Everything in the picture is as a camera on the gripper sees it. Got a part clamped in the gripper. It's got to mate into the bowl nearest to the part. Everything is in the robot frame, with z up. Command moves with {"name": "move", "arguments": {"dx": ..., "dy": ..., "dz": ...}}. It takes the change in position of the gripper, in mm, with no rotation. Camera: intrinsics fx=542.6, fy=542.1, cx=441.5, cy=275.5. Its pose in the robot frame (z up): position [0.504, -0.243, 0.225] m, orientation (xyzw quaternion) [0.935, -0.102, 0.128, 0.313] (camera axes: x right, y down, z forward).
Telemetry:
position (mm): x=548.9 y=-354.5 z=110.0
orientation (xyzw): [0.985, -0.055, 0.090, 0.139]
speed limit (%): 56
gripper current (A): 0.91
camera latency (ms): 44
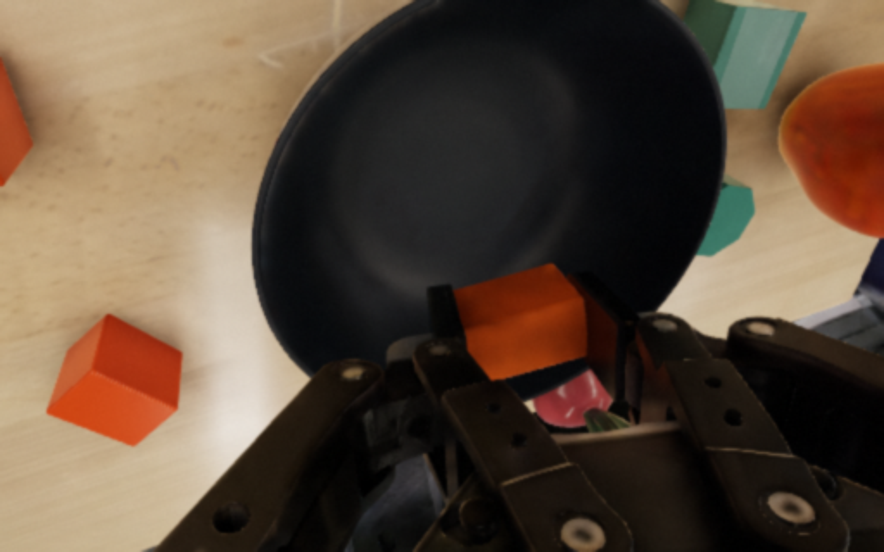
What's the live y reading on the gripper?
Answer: -354.5 mm
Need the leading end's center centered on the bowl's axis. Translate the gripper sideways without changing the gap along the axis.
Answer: {"name": "move", "arguments": {"dx": 12.4, "dy": 5.0, "dz": 0.0}}
